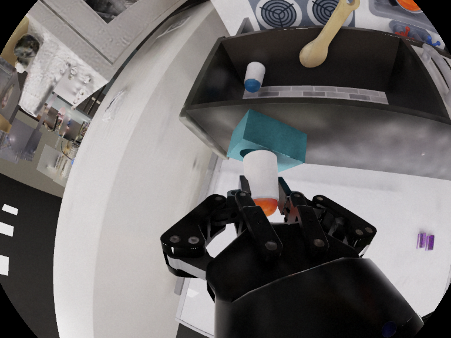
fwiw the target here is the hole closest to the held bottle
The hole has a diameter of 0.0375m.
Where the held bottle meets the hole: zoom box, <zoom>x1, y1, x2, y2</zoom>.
<zoom>210, 110, 320, 220</zoom>
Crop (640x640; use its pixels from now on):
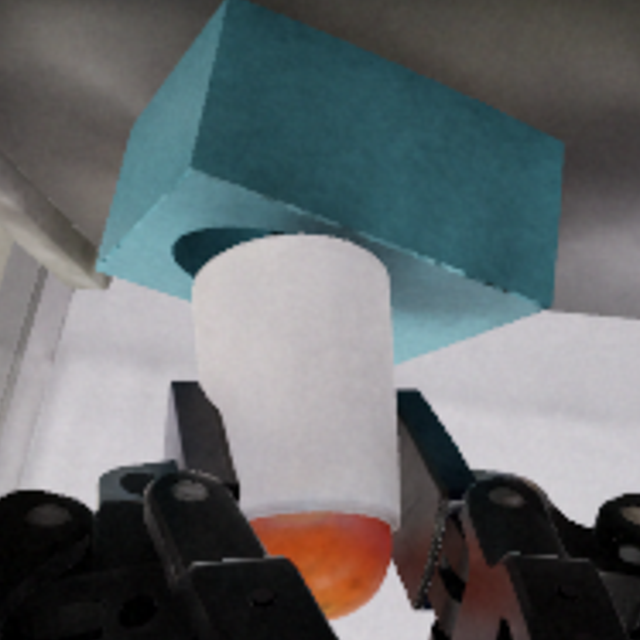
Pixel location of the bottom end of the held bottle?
[290, 282]
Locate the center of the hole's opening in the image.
[268, 271]
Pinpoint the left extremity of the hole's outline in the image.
[171, 251]
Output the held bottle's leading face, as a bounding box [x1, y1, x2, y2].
[193, 230, 387, 326]
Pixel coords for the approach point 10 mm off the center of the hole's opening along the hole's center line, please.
[258, 320]
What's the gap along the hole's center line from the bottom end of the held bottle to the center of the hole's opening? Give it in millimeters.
5.9 mm
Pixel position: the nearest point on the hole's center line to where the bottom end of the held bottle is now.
[262, 299]
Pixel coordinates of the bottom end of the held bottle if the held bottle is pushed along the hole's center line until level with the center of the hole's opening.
[296, 252]
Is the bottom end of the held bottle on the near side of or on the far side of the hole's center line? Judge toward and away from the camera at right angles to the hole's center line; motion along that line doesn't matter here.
Near side
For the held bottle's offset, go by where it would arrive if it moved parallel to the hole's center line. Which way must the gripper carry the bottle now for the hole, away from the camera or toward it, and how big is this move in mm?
Away from the camera, 11.6 mm.
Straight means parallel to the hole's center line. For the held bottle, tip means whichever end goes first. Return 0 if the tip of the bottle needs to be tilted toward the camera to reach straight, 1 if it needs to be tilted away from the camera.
0
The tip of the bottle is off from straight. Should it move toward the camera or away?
toward
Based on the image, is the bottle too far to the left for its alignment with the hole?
No
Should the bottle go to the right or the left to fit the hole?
It should go to the left.
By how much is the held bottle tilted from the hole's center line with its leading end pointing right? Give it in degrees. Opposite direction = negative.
-13.0
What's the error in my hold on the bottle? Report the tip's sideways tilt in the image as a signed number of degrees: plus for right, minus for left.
-13.0°
